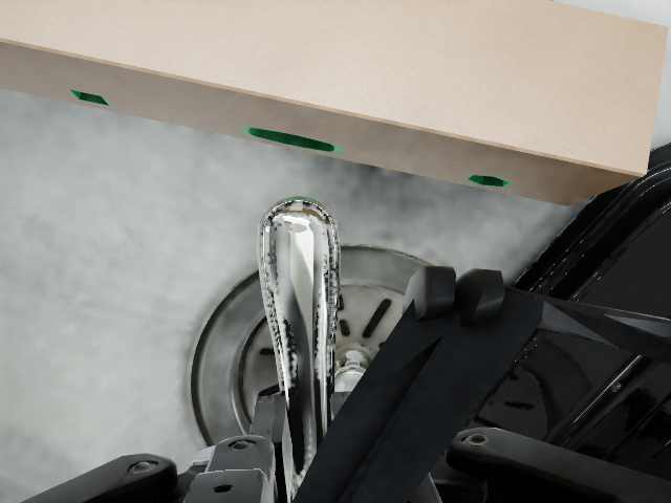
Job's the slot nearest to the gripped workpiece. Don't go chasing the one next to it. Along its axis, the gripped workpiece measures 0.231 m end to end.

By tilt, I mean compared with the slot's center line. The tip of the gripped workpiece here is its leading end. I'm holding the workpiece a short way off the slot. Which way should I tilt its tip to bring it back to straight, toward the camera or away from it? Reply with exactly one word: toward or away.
away
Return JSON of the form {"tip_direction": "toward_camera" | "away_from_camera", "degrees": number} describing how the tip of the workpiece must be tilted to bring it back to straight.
{"tip_direction": "away_from_camera", "degrees": 9}
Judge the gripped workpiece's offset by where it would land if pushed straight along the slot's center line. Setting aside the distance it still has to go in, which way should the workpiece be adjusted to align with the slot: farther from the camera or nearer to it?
Nearer
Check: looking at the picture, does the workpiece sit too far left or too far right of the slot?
Too far right
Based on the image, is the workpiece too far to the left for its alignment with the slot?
No
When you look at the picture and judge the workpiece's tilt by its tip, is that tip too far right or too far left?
The tip is too far left.
